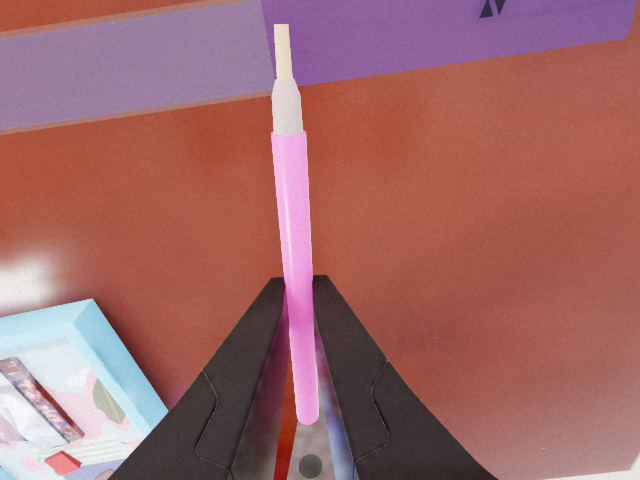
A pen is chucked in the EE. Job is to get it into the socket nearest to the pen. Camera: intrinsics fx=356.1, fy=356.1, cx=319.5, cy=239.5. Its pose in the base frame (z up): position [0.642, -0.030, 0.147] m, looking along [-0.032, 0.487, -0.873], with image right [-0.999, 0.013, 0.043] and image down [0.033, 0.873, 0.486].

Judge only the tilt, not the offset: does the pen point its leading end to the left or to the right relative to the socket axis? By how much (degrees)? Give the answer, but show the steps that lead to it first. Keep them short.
Leading end at (307, 414)
50 mm back along its center line: (299, 287)
If it were straight, that would be at (302, 289)
The difference has a component of 2.8 px to the left
At about 3.92 px/mm, that's 2.8 / 3.92 = 0.7 mm
Its tail end leans asin(0.7 / 50) = 1° that way, so its leading end points to the right
=> 1 degree right

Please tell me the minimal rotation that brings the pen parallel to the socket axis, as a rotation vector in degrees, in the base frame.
[-1, 0, -1]

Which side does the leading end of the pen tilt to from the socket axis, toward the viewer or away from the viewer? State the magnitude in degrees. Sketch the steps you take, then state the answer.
If it were straight, the pen would be seen about 35° from end-on
It's seen about 36° from end-on
Its tail end leans 36 - 35 = 1° away from the viewer, so its leading end points toward the viewer
=> 1 degree toward

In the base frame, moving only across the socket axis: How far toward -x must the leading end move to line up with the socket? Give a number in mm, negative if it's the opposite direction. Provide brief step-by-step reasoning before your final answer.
Move to the right ≈ 0.1 mm, along [-1.00, 0.00, -0.03]
Move away from the viewer ≈ -2.6 mm, along [0.03, 0.00, -1.00]
x: 0.1 × -1.0 + -2.6 × 0.03 = -0.2 mm
=> 0.2

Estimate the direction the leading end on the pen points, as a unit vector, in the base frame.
[-0.01, 1.00, 0.02]

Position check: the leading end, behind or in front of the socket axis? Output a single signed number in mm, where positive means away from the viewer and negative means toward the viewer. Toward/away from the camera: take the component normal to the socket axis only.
2.6
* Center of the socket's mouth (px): (310, 466)
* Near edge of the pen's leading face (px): (308, 424)
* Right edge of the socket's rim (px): (322, 465)
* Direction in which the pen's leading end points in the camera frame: [0.03, 0.88, 0.47]
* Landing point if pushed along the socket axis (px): (309, 458)
